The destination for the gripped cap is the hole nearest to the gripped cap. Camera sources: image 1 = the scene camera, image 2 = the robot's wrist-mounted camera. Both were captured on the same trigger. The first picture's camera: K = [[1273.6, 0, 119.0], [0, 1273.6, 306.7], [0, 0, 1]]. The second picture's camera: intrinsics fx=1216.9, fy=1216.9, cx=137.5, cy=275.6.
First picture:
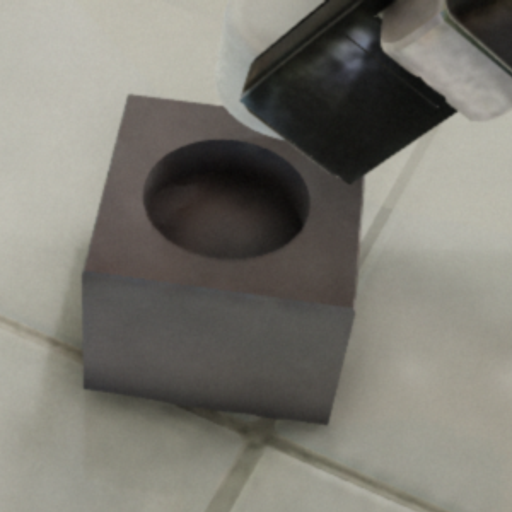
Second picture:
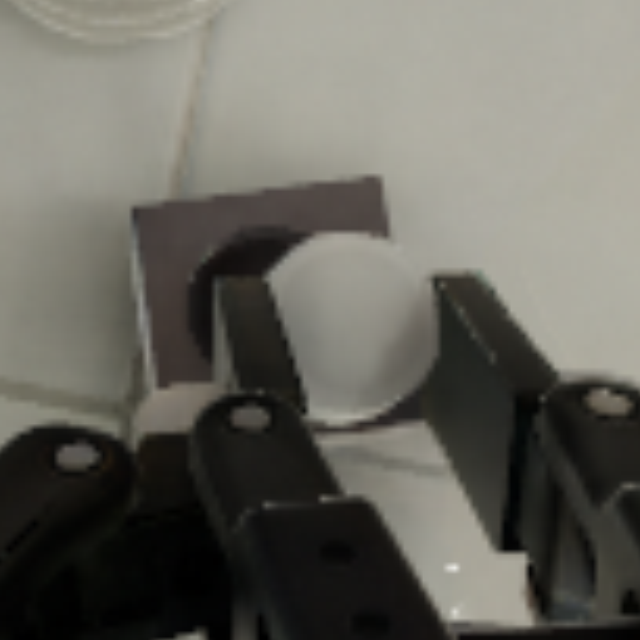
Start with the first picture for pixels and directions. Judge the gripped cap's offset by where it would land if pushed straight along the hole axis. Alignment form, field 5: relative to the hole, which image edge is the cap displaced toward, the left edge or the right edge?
Right edge
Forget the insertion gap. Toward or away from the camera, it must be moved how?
Toward the camera
